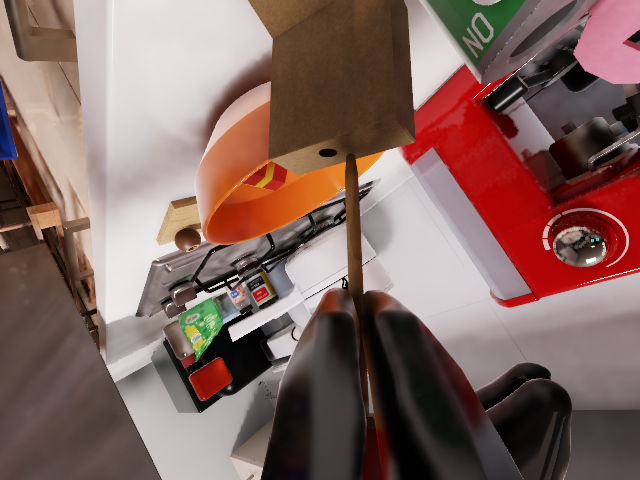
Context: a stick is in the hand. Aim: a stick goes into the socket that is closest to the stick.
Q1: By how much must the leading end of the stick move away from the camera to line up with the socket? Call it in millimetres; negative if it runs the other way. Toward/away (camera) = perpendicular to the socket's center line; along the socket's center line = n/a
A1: +0.7
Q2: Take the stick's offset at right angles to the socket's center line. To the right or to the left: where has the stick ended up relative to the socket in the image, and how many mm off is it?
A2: To the right, 8.6 mm
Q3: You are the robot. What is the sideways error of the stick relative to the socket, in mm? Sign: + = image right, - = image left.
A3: +8.6 mm
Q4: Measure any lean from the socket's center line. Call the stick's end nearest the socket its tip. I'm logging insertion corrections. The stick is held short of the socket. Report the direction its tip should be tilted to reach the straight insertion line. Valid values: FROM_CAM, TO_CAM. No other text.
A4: TO_CAM
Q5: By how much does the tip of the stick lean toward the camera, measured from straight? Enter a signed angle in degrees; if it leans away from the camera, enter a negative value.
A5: -4°
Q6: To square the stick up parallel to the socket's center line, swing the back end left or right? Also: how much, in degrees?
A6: Left, 1°
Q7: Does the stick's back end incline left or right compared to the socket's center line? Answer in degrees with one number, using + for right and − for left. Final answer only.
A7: +1
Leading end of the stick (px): (350, 154)
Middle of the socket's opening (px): (327, 153)
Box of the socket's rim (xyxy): [318, 148, 337, 157]
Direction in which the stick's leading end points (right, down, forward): [-0.01, -0.96, 0.27]
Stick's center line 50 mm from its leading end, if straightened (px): (353, 288)
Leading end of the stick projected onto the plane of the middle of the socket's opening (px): (350, 151)
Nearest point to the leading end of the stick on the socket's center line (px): (327, 155)
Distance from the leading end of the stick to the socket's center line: 8.6 mm
